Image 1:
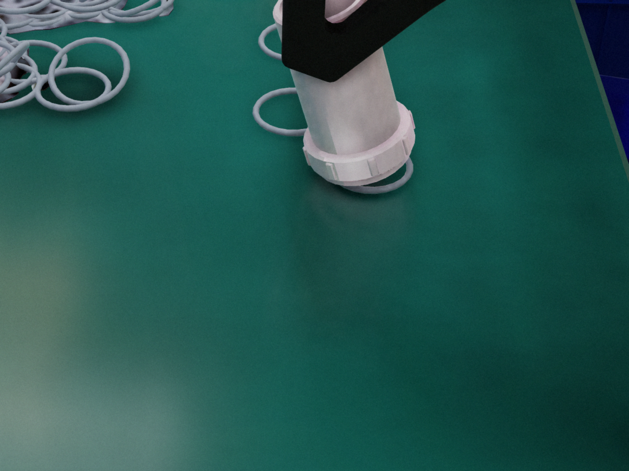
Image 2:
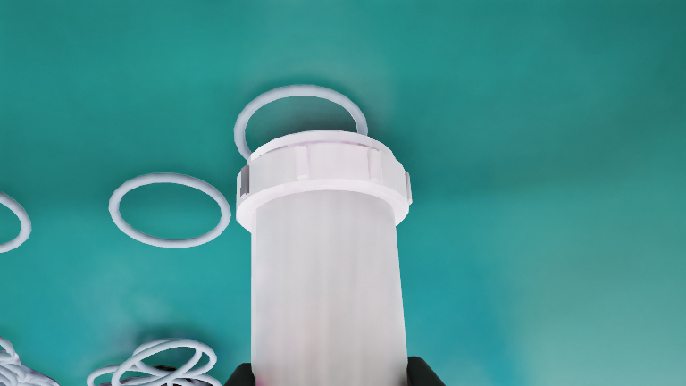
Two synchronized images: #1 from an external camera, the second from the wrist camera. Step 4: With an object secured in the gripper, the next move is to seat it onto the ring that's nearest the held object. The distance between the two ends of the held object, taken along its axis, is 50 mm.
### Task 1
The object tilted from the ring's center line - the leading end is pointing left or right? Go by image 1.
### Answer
right
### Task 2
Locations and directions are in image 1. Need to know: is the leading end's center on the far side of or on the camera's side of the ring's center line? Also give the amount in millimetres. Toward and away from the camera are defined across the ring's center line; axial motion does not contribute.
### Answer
camera's side, 3 mm
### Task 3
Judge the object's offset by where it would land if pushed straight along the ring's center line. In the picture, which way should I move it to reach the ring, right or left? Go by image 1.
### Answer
right
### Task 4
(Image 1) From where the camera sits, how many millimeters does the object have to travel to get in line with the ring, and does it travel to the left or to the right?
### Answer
2 mm, to the right
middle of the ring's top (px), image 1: (370, 163)
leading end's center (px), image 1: (364, 157)
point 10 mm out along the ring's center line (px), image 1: (371, 134)
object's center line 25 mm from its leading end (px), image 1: (343, 82)
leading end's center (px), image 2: (320, 163)
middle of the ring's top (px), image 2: (301, 139)
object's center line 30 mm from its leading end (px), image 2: (328, 331)
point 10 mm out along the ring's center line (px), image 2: (302, 181)
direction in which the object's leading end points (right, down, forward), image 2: [-0.05, -0.92, 0.40]
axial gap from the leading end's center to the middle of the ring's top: 5 mm
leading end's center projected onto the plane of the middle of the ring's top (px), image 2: (319, 145)
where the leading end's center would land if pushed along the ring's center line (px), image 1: (364, 170)
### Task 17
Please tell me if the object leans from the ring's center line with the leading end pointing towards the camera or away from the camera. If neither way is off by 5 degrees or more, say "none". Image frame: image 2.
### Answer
towards
